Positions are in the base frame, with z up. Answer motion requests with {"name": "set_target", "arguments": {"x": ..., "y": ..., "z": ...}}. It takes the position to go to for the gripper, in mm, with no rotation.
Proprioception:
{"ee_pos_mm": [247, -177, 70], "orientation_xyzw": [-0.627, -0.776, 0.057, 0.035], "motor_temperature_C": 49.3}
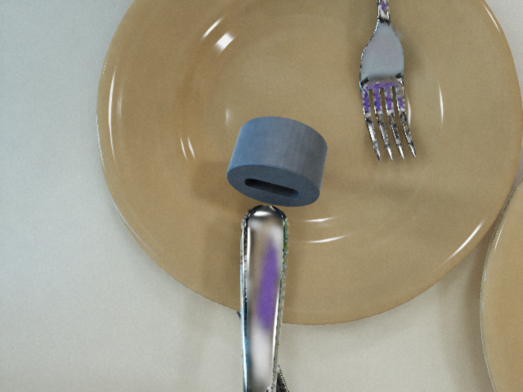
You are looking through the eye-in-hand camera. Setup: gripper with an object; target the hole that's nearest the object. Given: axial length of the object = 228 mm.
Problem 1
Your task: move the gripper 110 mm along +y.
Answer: {"name": "set_target", "arguments": {"x": 247, "y": -67, "z": 70}}
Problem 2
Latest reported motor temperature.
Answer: 49.3 C
